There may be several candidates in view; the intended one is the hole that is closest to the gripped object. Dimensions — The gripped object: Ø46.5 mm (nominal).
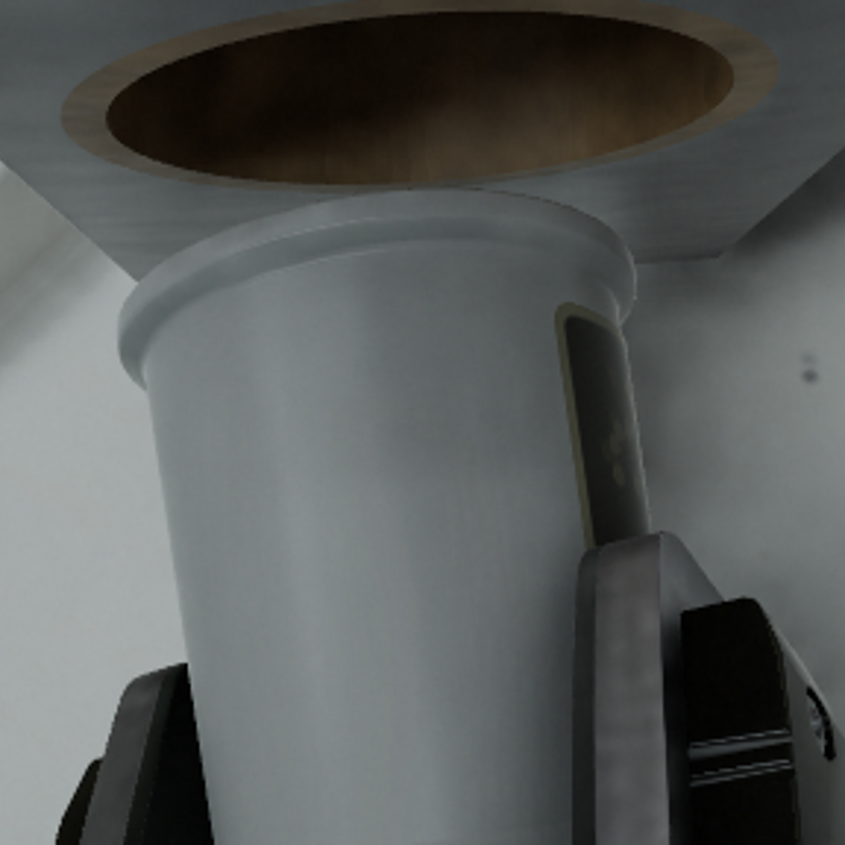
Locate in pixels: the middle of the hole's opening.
[421, 114]
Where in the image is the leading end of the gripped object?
[377, 308]
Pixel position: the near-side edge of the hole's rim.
[422, 13]
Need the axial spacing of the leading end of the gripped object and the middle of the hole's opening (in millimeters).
12
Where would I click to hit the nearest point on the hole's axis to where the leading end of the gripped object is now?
[432, 266]
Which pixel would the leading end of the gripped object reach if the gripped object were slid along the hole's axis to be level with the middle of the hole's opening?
[368, 179]
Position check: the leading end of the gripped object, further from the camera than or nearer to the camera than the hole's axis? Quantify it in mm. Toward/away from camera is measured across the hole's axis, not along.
21 mm further
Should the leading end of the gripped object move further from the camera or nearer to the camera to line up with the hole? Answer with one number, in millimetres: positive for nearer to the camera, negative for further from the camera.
+21
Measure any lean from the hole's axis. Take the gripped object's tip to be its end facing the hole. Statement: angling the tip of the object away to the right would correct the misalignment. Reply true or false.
true
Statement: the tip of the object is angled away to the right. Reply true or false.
false
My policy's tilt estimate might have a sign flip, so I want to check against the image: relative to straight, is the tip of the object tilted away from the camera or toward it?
The tip is tilted away from the camera.
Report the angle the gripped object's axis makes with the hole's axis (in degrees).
16
